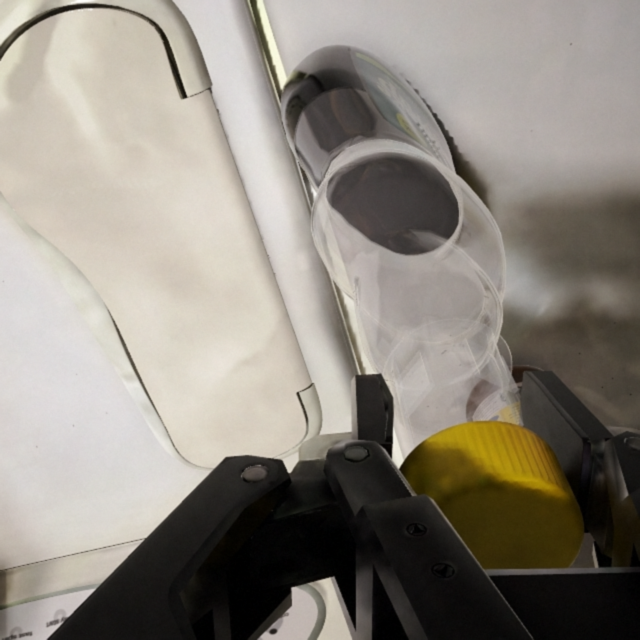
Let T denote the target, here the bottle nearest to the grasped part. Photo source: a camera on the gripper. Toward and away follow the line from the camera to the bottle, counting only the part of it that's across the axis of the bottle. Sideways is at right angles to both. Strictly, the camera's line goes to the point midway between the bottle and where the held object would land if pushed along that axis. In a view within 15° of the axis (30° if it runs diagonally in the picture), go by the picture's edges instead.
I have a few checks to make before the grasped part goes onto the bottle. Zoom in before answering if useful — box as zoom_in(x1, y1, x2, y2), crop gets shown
zoom_in(330, 250, 640, 560)
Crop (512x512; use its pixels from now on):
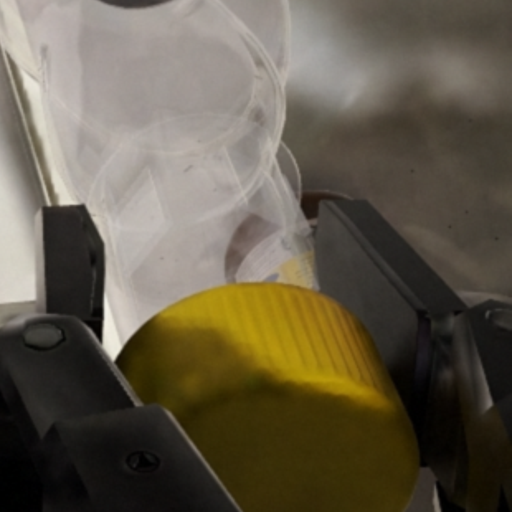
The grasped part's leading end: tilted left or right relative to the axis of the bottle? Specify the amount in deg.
right, 1°
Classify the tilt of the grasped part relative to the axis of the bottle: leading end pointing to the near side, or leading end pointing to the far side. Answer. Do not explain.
far side
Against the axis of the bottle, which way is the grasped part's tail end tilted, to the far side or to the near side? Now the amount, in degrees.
near side, 4°
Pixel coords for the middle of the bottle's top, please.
(220,283)
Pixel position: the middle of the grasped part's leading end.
(241,388)
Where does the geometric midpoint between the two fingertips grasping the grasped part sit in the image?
(199,257)
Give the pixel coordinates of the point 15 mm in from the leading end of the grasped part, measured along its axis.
(269,479)
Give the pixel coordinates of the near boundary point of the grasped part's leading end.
(206,286)
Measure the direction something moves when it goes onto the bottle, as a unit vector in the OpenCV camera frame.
[-0.05, -0.54, 0.84]
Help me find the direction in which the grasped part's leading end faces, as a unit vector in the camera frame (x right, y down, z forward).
[-0.01, -0.48, 0.87]
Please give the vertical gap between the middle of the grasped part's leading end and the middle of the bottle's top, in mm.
19.5 mm
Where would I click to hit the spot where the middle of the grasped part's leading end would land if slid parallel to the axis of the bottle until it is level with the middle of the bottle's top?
(207,285)
